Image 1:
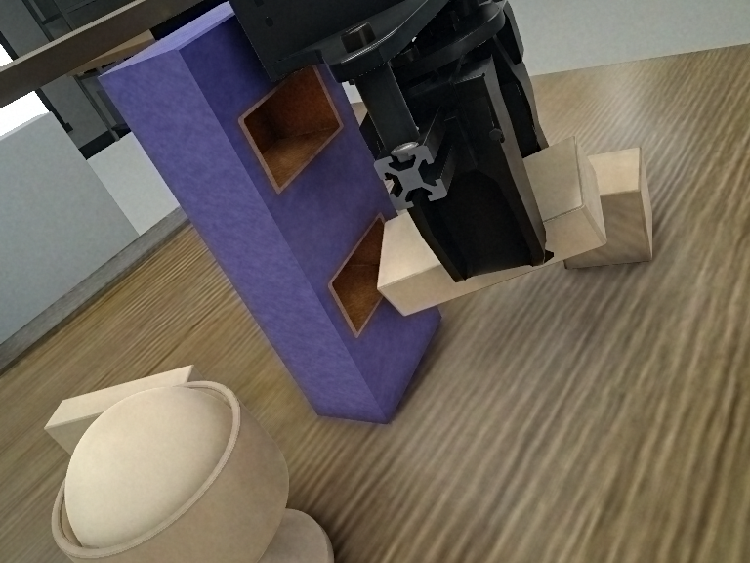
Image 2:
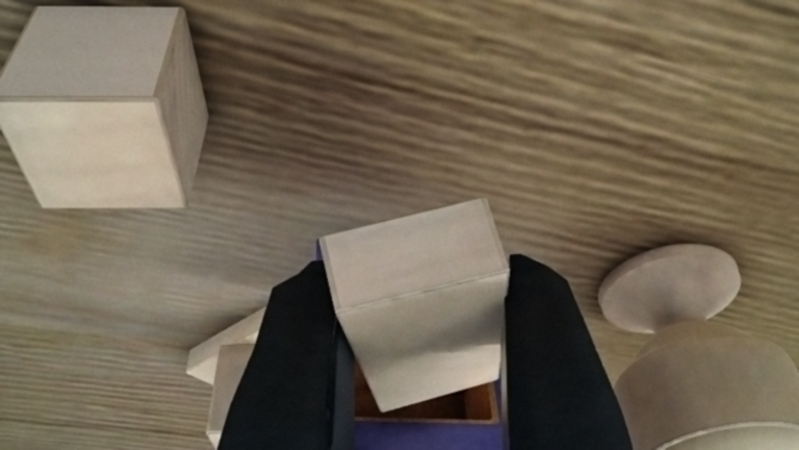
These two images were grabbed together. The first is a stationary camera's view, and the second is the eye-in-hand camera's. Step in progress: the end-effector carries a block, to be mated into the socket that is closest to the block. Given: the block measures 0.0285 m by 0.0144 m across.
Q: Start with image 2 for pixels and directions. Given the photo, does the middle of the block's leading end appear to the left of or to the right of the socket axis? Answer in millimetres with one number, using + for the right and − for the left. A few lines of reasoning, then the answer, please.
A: Leading end at (431, 367), socket at (419, 380)
Gap along the axis ≈ 10.2 mm
Pushed straight in, it lands at (424, 389)
Its miss has a component of 6.8 px to the right
Scale that way ≈ 4.12 px/mm
Offset = 6.8 / 4.12 = 1.7 mm
Answer: 1.7
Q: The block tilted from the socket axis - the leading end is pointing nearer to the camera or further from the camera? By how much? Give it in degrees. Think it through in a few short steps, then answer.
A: Leading end at (431, 367)
50 mm back along its center line: (417, 279)
If it were straight, that would be at (477, 227)
The difference has a component of 58.4 px nearer to the camera
At about 4.31 px/mm, that's 58.4 / 4.31 = 13.5 mm
Its rear end leans asin(13.5 / 50) = 16° that way, so its leading end points further from the camera
Answer: Further, 16°
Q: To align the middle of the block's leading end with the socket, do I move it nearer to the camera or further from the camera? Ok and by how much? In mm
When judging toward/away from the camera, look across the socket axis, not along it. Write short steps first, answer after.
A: Image 2: leading end at (431, 367), socket at (419, 380)
Image 1: leading end at (393, 268), socket at (369, 272)
Let g be the gap along the axis, d the offset away from image 2's camera, and s the offset to the right in image 2
s ≈ 1.7 mm
In image 2 it looks 3.6 mm out along the axis: 0.51 g + 0.86 d - 0.01 s = 3.6
In image 1 it looks 7.2 mm out along the axis: 0.82 g + 0.19 d - 0.54 s = 7.2
Solving: g = 10.3 mm, d = -1.9 mm
Answer: Further, 1.9 mm
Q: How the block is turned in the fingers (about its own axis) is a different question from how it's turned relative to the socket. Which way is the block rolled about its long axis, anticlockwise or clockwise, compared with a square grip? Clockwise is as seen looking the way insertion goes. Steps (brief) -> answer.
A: Across its leading end, its midline runs from (372, 384) to (490, 352)
Square in the fingers, that would run from (370, 370) to (492, 365)
So it's rolled about 14° anticlockwise
Answer: Anticlockwise
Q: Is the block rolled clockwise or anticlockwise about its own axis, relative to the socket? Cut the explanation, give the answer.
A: Anticlockwise
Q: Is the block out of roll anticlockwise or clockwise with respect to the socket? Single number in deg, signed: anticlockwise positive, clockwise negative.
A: 12
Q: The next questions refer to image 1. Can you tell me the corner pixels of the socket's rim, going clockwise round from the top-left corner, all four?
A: (380, 215), (401, 263), (358, 333), (331, 283)
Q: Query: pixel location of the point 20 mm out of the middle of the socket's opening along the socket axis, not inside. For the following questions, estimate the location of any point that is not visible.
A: (425, 270)
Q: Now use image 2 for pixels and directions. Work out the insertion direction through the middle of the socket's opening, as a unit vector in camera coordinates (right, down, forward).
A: [-0.13, 0.65, 0.74]
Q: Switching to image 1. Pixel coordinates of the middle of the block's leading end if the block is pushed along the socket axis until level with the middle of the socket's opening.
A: (365, 269)
